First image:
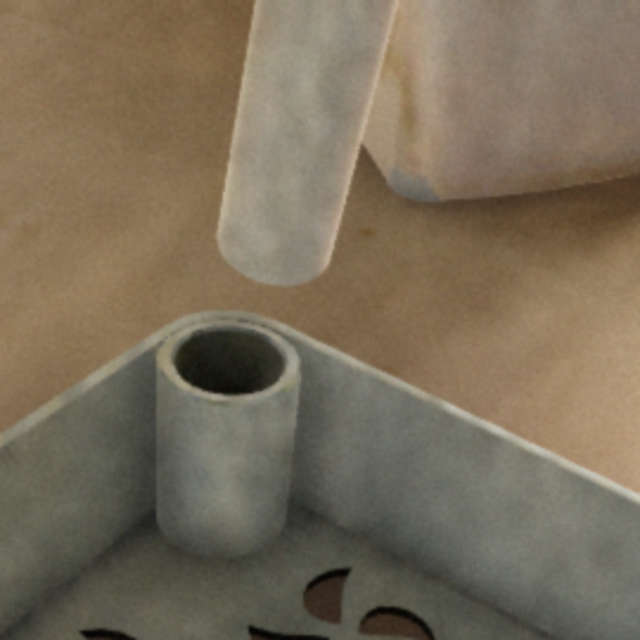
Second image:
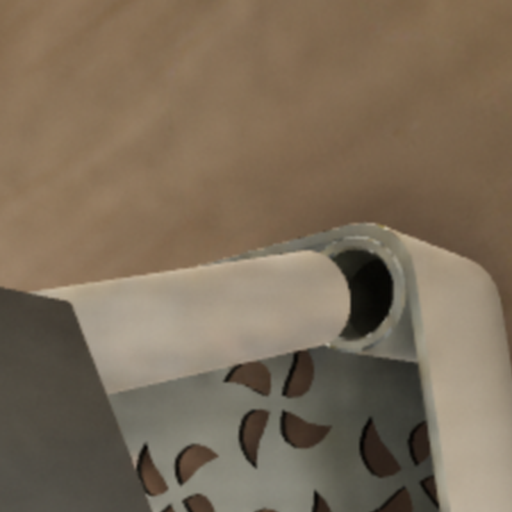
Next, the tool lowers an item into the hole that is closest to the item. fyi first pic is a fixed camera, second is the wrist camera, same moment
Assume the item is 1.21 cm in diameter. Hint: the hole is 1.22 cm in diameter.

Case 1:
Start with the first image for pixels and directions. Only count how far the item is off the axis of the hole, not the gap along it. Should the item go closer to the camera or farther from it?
Closer
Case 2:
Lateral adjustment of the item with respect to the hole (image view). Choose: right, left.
Left
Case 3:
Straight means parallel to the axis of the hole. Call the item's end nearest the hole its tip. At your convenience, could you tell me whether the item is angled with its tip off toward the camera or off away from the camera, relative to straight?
Away
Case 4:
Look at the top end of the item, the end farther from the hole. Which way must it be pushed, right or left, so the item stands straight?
Left
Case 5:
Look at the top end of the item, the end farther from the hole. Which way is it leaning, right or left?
Right
